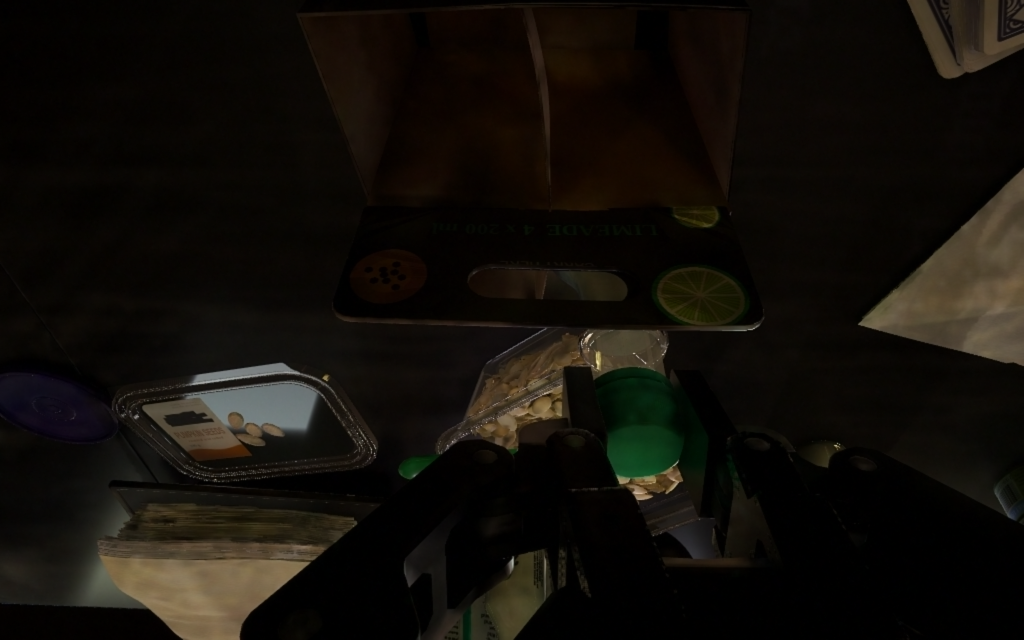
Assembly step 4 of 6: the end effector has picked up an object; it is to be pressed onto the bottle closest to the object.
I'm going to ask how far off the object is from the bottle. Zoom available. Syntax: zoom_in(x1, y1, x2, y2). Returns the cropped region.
zoom_in(540, 320, 700, 480)
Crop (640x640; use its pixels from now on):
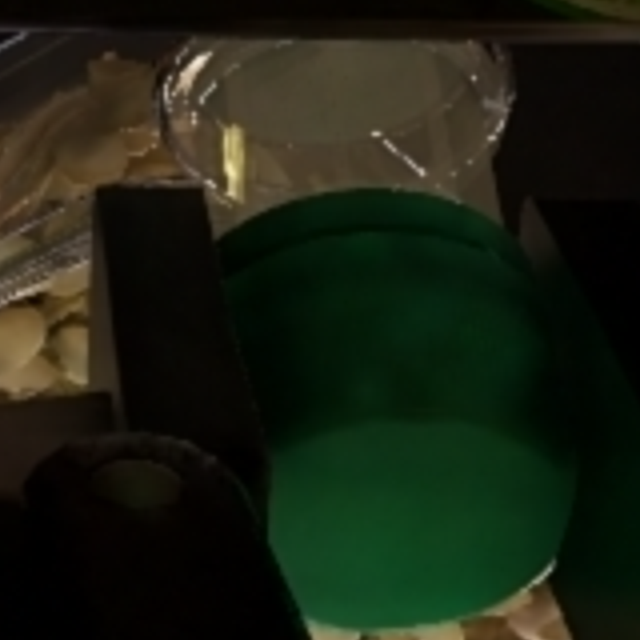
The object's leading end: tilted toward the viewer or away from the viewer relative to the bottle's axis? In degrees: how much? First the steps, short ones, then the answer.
If it were straight, the object would be seen about 53° from end-on
It's seen about 50° from end-on
Its tail end leans 53 - 50 = 3° toward the viewer, so its leading end points away from the viewer
Final answer: away, 3 deg
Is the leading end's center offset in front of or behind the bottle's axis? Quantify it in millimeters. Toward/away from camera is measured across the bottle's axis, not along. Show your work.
Leading end at (354, 311), bottle at (355, 275)
Gap along the axis ≈ 4.5 mm
Pushed straight on, it lands at (347, 259)
Its miss has a component of 16.3 px toward the viewer
Scale that way ≈ 8.75 px/mm
Offset = 16.3 / 8.75 = 1.9 mm
Final answer: in front, 1.9 mm
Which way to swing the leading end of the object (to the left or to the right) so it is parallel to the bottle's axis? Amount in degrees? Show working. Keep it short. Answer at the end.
Leading end at (354, 311)
10 mm back along its center line: (372, 427)
If it were straight, that would be at (369, 432)
The difference has a component of 3.4 px to the right
At about 15.38 px/mm, that's 3.4 / 15.38 = 0.2 mm
Its tail end leans asin(0.2 / 10) = 1° that way, so its leading end points to the left
Final answer: right, 1 deg
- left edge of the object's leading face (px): (172, 333)
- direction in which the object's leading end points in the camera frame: [0.02, -0.67, 0.74]
